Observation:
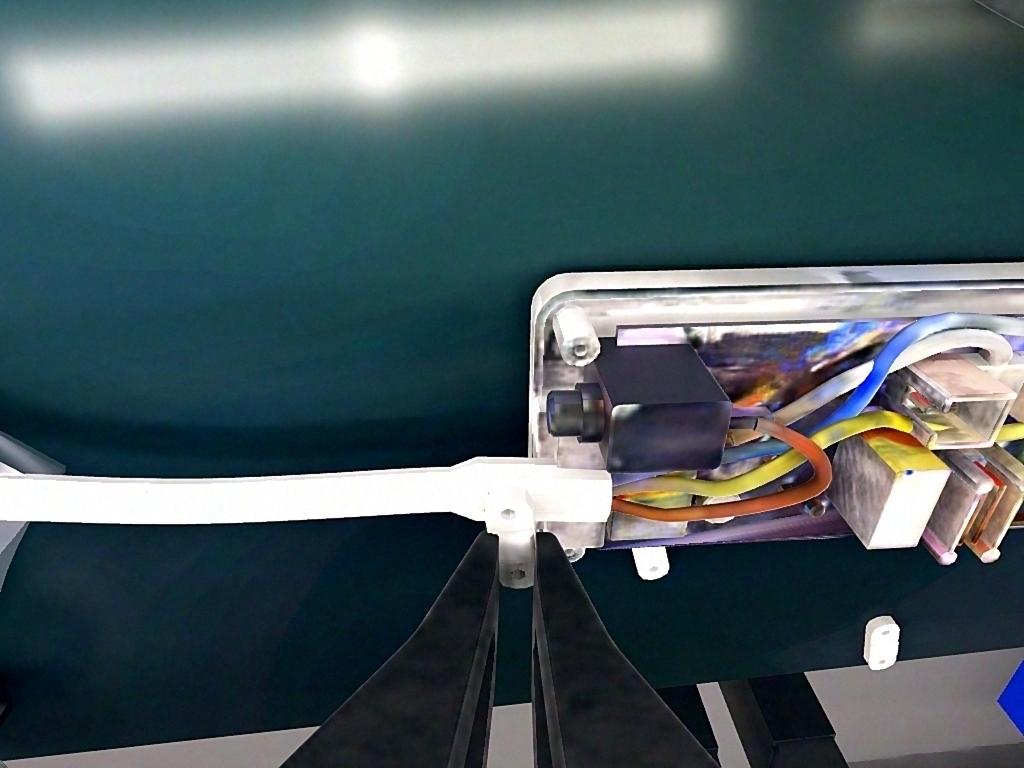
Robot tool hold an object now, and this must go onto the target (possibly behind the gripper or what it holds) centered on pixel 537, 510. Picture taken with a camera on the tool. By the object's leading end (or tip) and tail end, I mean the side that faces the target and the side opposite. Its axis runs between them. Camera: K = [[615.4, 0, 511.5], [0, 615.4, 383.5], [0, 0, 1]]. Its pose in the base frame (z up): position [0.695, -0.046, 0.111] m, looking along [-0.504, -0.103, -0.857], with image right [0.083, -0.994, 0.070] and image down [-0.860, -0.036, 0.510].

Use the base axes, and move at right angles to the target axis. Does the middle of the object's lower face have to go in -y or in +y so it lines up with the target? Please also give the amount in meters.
0.0050 m -y
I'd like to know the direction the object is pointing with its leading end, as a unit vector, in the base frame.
[0.02, -0.11, -0.99]
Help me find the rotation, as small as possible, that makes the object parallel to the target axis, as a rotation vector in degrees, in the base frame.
[6, 1, 0]
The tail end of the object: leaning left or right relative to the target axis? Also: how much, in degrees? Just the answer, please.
6.2 degrees left
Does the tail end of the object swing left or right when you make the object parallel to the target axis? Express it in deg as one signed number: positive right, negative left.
6.2
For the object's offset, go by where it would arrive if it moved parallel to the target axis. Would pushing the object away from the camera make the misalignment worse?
No
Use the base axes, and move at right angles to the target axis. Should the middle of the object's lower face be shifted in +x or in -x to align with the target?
-x
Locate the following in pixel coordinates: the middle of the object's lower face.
[514, 532]
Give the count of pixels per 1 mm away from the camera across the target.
4.1
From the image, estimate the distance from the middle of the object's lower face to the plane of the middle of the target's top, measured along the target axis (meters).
0.0072
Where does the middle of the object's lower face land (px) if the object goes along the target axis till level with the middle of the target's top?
[511, 503]
